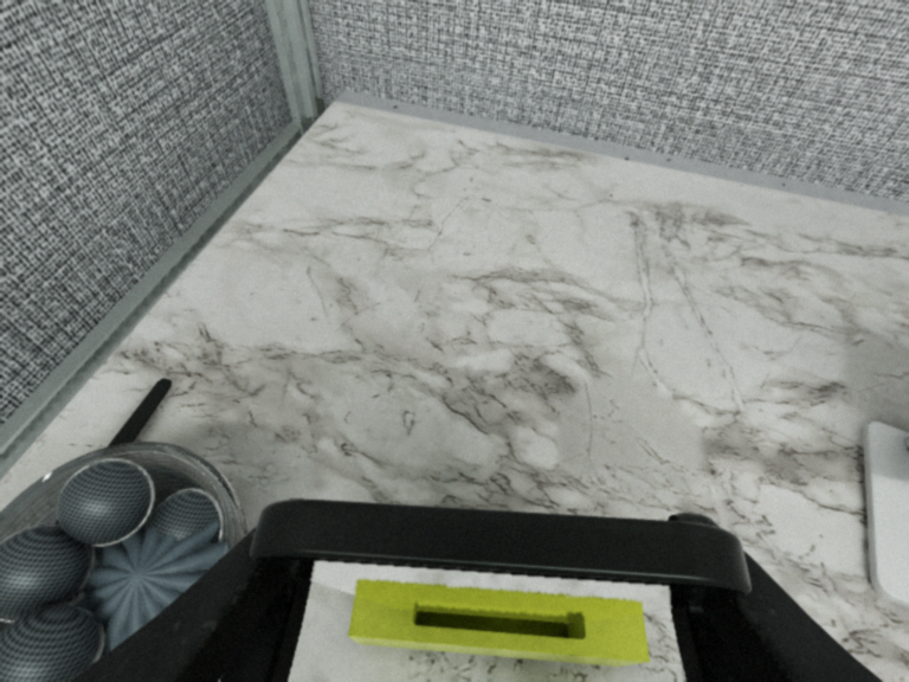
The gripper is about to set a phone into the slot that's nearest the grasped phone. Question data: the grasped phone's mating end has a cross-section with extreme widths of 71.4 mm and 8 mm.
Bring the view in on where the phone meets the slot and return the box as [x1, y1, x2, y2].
[260, 252, 690, 682]
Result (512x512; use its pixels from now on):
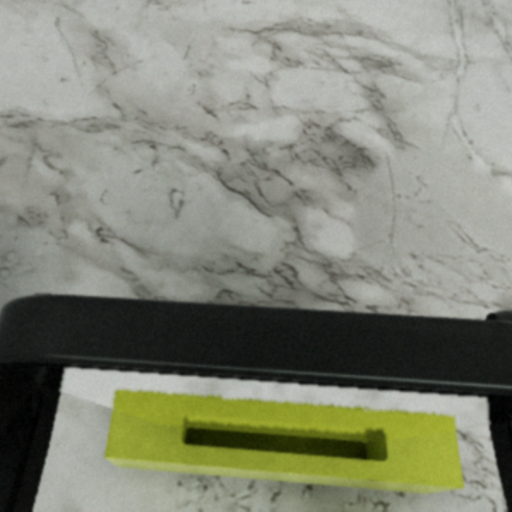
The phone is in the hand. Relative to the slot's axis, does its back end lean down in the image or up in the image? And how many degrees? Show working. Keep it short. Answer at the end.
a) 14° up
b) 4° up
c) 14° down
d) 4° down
Leading end at (268, 420)
50 mm back along its center line: (269, 407)
If it were straight, that would be at (286, 391)
The difference has a component of 15.9 px down in the image
At about 4.38 px/mm, that's 15.9 / 4.38 = 3.6 mm
Its back end leans asin(3.6 / 50) = 4° that way, so its leading end points up in the image
=> d
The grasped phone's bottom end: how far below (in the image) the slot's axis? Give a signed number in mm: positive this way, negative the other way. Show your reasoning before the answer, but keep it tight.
Leading end at (268, 420), slot at (284, 437)
Gap along the axis ≈ 21.8 mm
Pushed straight in, it lands at (262, 429)
Its miss has a component of 8.5 px up in the image
Scale that way ≈ 3.22 px/mm
Offset = 8.5 / 3.22 = 2.6 mm
=> -2.6
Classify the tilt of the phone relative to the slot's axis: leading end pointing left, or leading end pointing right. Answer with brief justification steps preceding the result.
Leading end at (268, 420)
50 mm back along its center line: (269, 407)
If it were straight, that would be at (286, 391)
The difference has a component of 17.9 px left
At about 3.92 px/mm, that's 17.9 / 3.92 = 4.6 mm
Its back end leans asin(4.6 / 50) = 5° that way, so its leading end points right
=> Right
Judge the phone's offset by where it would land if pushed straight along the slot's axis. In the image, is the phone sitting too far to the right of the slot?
No
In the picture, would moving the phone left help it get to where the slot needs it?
No
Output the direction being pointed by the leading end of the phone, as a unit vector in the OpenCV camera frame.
[0.05, 0.53, 0.85]
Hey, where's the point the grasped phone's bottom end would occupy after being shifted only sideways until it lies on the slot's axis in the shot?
(292, 429)
